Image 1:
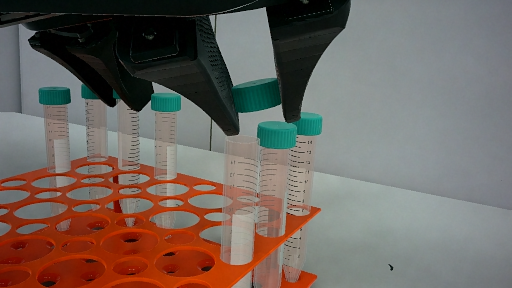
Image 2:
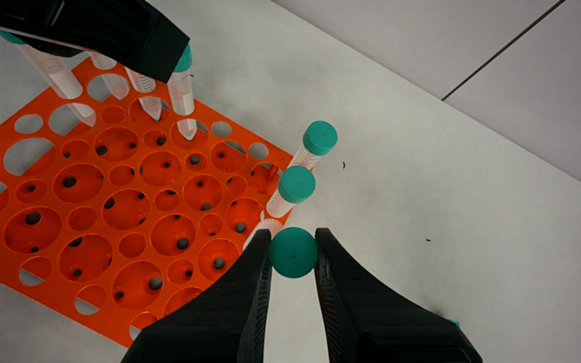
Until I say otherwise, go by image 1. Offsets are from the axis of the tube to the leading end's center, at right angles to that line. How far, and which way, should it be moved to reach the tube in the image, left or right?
7.0 mm left
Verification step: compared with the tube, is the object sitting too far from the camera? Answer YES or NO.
NO
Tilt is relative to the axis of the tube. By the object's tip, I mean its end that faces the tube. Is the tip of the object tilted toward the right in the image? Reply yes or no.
yes
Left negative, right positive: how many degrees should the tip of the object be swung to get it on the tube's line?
-14°
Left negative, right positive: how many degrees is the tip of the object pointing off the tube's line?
14°
